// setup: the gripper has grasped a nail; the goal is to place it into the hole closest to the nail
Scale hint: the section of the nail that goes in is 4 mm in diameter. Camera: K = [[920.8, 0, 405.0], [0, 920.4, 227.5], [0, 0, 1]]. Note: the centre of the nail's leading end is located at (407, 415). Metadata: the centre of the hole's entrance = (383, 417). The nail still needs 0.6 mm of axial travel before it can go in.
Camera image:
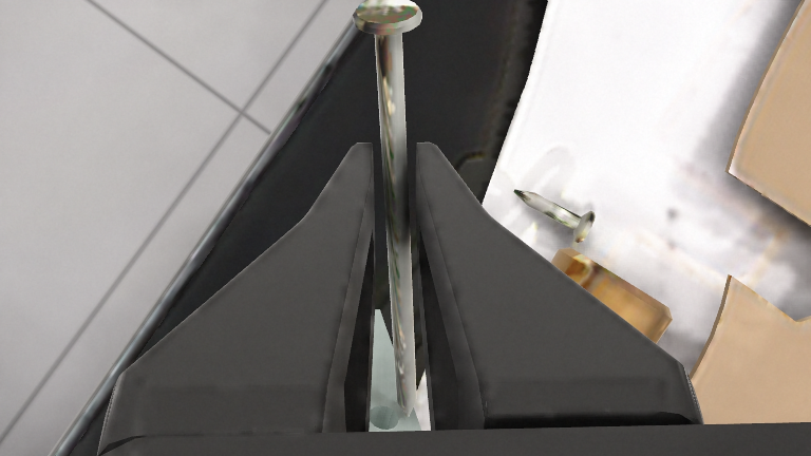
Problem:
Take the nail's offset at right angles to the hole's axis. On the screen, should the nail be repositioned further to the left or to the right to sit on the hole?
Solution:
It should be repositioned further to the left.

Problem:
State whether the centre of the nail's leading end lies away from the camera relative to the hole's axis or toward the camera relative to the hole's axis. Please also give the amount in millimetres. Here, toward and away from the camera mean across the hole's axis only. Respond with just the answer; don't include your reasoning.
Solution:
away, 1.9 mm

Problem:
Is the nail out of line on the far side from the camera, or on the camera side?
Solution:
On the far side from the camera, 1.9 mm.

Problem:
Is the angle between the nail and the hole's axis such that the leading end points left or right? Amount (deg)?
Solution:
right, 14°

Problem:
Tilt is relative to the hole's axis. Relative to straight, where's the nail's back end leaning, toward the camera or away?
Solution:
It's leaning toward the camera.

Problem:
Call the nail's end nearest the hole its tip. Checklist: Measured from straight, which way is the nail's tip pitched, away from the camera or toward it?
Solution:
The tip is pitched 4° away from the camera.

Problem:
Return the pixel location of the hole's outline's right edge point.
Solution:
(398, 422)

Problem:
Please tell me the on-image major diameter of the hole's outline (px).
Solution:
31 px

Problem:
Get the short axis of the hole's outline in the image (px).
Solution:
23 px

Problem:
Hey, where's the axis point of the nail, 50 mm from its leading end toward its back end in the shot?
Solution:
(397, 218)

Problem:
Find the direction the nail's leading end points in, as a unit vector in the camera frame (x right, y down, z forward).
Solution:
[0.03, 0.79, 0.62]

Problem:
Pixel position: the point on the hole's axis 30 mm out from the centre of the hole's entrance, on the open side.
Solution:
(416, 308)

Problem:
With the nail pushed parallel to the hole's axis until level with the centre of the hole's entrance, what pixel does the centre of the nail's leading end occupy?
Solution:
(406, 417)

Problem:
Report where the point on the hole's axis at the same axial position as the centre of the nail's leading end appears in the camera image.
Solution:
(384, 415)
